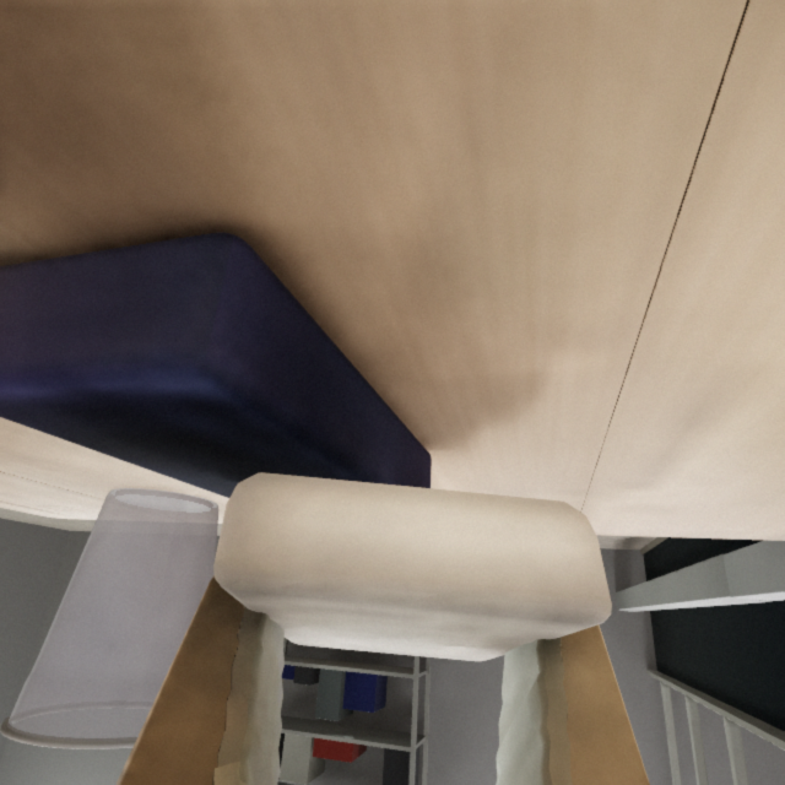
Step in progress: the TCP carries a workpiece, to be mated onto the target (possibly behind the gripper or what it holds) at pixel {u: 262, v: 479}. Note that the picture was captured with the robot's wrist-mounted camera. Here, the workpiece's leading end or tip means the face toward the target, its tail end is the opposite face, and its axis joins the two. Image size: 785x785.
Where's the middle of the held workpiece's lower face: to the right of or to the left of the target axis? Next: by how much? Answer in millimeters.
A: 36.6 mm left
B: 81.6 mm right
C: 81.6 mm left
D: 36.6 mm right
D

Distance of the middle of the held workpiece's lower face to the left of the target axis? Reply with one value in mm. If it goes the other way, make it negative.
-36.6

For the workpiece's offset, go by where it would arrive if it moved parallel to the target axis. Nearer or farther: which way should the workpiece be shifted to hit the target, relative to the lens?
Farther

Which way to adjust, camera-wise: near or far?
Far.

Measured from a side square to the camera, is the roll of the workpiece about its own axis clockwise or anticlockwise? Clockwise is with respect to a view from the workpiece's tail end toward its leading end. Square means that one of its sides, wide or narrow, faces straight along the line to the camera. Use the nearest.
clockwise

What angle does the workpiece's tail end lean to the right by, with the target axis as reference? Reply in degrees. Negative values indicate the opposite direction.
-2

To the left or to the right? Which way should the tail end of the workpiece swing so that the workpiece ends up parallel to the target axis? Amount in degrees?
right, 2°

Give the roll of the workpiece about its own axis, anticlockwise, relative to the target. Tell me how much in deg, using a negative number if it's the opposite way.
-20

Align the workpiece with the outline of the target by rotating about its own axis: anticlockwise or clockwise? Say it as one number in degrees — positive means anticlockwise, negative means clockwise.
20

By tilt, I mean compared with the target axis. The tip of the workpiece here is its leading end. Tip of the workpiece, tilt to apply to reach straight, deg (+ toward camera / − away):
8°

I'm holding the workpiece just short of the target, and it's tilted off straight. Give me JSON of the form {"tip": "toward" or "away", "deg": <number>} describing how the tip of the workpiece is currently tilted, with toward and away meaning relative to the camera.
{"tip": "away", "deg": 8}

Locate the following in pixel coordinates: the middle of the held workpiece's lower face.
[399, 547]

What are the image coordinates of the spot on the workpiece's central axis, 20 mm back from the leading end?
[392, 636]

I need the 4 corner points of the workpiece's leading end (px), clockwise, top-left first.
[252, 464], [576, 494], [477, 590], [304, 574]

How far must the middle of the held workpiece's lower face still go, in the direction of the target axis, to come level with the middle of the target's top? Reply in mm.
15.7 mm

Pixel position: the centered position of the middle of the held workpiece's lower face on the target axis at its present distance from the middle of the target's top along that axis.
[253, 539]

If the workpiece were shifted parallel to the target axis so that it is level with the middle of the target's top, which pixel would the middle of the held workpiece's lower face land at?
[402, 484]
